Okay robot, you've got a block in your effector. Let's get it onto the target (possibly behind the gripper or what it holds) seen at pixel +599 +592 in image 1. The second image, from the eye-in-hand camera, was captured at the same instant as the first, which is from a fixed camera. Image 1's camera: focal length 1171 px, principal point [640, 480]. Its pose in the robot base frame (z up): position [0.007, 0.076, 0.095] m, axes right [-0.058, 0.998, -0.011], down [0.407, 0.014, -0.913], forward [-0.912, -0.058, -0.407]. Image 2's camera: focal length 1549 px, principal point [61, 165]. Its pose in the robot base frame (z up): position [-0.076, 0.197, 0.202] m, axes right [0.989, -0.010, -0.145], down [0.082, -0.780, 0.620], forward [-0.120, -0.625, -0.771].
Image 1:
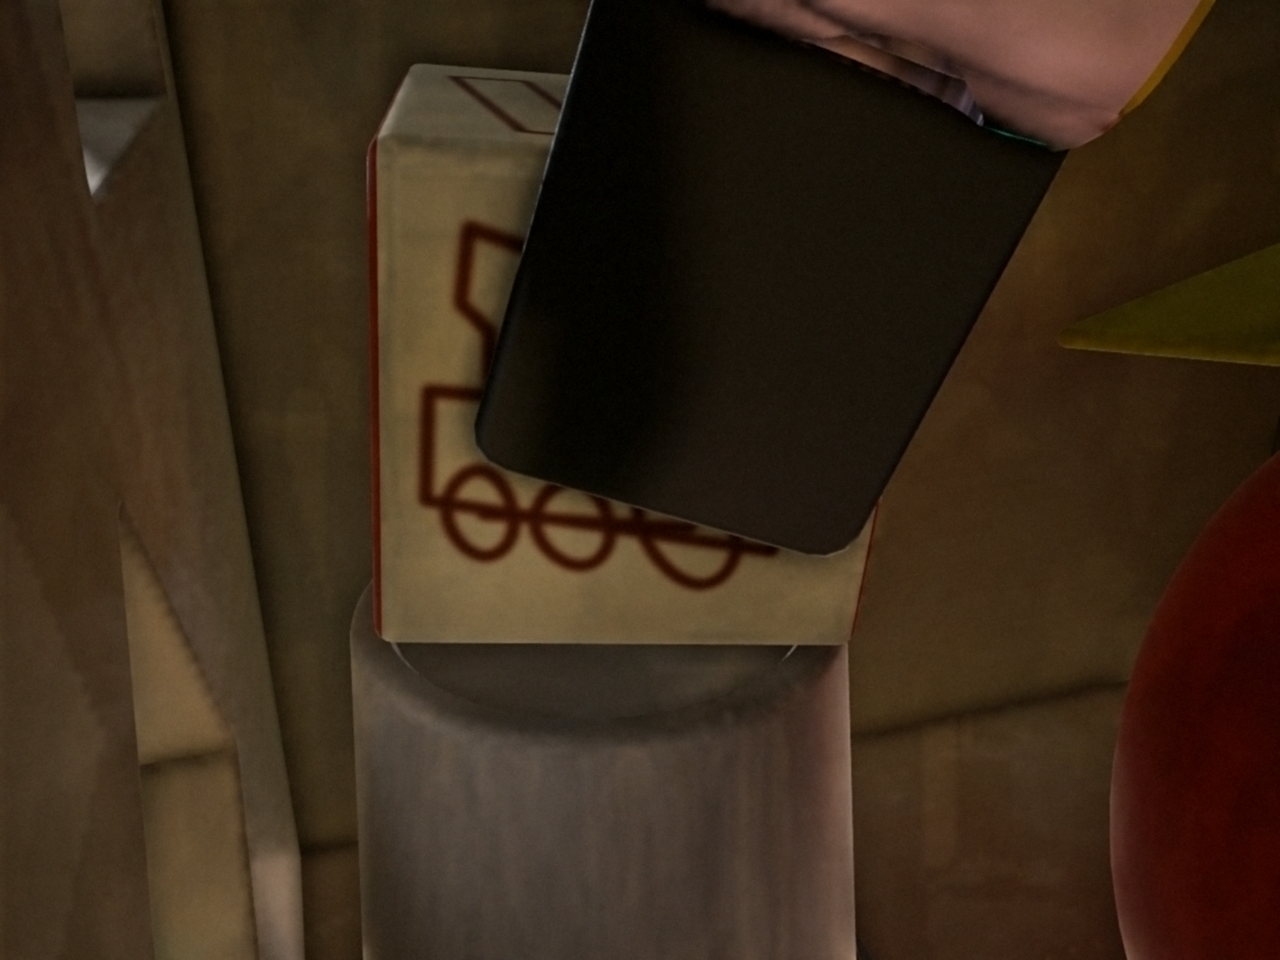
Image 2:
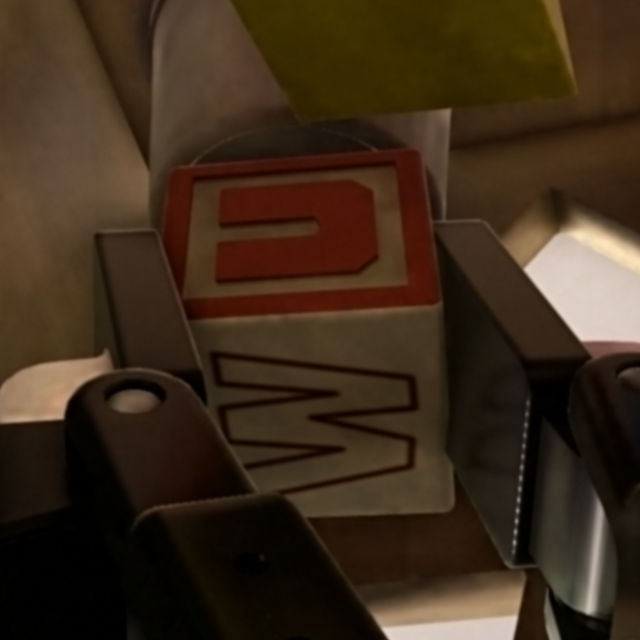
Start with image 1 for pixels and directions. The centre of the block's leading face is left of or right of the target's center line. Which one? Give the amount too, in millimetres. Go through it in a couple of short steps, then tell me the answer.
Leading end at [601, 534], target at [599, 592]
Gap along the axis ≈ 5.7 mm
Pushed straight on, it lands at [603, 602]
Its miss has a component of 3.2 px right
Scale that way ≈ 13.24 px/mm
Offset = 3.2 / 13.24 = 0.2 mm
Answer: Right, 0.2 mm

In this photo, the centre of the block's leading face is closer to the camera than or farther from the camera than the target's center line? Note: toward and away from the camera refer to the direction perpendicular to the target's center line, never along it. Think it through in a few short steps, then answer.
Image 1: leading end at [601, 534], target at [599, 592]
Image 2: leading end at [304, 256], target at [293, 227]
Let g be the gap along the axis, d the offset away from image 1's camera, and s the offset to the right in image 1
s ≈ 0.2 mm
In image 1 it looks 4.2 mm out along the axis: 0.87 g + 0.49 d = 4.2
In image 2 it looks 1.5 mm across the axis (right is positive): -1.0 d - 0.05 s = 1.5
Solving: g = 5.7 mm, d = -1.5 mm
Answer: Closer

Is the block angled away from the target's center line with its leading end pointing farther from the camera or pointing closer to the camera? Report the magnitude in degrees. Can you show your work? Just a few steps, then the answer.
Leading end at [601, 534]
10 mm back along its center line: [612, 407]
If it were straight, that would be at [598, 405]
The difference has a component of 1.9 px closer to the camera
At about 5.04 px/mm, that's 1.9 / 5.04 = 0.4 mm
Its tail end leans asin(0.4 / 10) = 2° that way, so its leading end points farther from the camera
Answer: Farther, 2 degrees

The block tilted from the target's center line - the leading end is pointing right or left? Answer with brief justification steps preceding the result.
Leading end at [601, 534]
10 mm back along its center line: [612, 407]
If it were straight, that would be at [598, 405]
The difference has a component of 14.1 px right
At about 14.42 px/mm, that's 14.1 / 14.42 = 1.0 mm
Its tail end leans asin(1.0 / 10) = 6° that way, so its leading end points left
Answer: Left

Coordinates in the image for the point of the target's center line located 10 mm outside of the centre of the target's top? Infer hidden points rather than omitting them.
[596, 471]

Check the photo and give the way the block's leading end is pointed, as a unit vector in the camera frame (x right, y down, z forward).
[-0.09, 0.90, 0.44]

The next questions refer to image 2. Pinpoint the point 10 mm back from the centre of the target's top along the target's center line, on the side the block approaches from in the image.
[291, 281]

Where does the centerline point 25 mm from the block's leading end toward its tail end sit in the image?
[307, 389]

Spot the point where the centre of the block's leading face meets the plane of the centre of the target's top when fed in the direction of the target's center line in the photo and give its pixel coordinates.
[305, 226]

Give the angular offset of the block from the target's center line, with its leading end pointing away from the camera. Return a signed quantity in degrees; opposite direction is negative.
6

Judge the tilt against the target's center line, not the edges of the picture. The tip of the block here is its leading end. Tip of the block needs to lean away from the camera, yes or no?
No
